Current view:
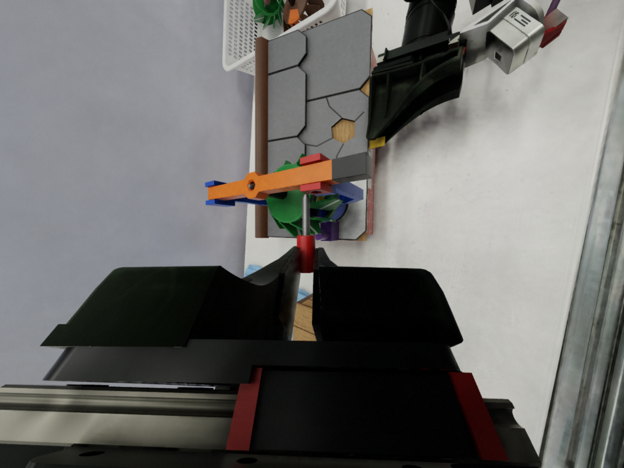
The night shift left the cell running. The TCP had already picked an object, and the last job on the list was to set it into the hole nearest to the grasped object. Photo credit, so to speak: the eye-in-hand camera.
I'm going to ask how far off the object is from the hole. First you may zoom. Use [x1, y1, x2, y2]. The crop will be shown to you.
[270, 150, 370, 250]
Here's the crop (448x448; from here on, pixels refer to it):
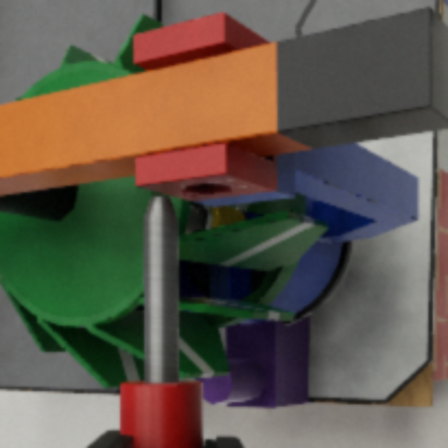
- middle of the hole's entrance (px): (206, 188)
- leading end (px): (160, 196)
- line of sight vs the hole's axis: 80 degrees
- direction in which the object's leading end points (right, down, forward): [-0.01, -1.00, -0.04]
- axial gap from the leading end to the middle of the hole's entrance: 1.5 mm
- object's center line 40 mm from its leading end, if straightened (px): (163, 428)
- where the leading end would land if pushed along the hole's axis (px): (160, 188)

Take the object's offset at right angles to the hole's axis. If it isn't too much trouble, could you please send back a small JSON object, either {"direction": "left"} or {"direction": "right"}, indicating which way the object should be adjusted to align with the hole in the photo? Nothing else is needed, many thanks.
{"direction": "right"}

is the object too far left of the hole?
yes

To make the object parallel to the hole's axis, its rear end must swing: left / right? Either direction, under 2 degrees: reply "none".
none
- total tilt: 0 degrees
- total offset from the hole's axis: 8.1 mm
